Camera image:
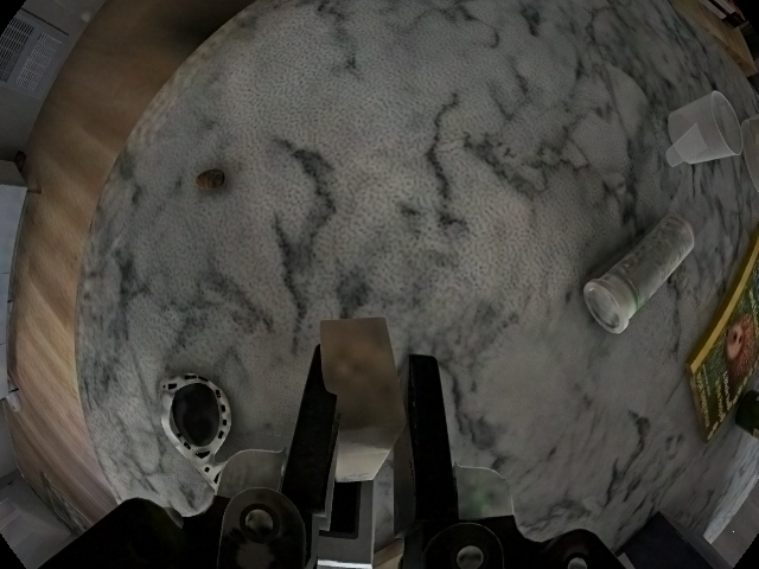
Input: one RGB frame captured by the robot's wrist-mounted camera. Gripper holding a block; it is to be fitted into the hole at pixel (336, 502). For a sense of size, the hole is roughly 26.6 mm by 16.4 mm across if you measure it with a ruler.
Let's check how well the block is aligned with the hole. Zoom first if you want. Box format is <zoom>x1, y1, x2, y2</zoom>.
<zoom>190, 229, 530, 569</zoom>
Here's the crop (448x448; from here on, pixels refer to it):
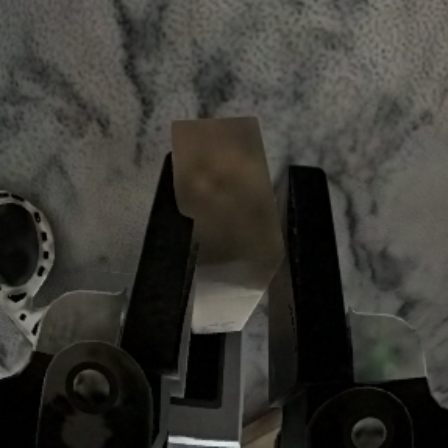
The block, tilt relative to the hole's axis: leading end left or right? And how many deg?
0 deg
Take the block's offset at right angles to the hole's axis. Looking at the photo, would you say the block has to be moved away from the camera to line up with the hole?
No
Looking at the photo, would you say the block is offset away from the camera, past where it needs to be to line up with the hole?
Yes
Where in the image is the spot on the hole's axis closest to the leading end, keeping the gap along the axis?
(187, 348)
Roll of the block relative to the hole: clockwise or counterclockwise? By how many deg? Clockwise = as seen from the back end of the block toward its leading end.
Counterclockwise, 10 deg
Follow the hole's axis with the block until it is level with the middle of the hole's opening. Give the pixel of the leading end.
(215, 311)
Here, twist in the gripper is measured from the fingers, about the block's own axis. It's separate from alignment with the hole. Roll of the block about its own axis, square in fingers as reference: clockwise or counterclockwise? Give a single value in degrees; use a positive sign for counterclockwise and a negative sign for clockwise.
12
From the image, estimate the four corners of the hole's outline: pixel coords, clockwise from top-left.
(172, 322), (221, 325), (216, 400), (162, 395)
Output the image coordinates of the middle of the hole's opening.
(192, 360)
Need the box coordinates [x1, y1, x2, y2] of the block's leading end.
[184, 255, 242, 335]
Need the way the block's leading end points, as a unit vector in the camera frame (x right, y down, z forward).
[-0.08, 0.68, 0.73]
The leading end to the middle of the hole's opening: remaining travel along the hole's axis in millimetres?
14.7 mm
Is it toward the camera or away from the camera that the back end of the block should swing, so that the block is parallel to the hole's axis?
Away
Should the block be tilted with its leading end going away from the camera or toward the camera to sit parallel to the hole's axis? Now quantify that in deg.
Toward, 13 deg
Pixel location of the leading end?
(212, 294)
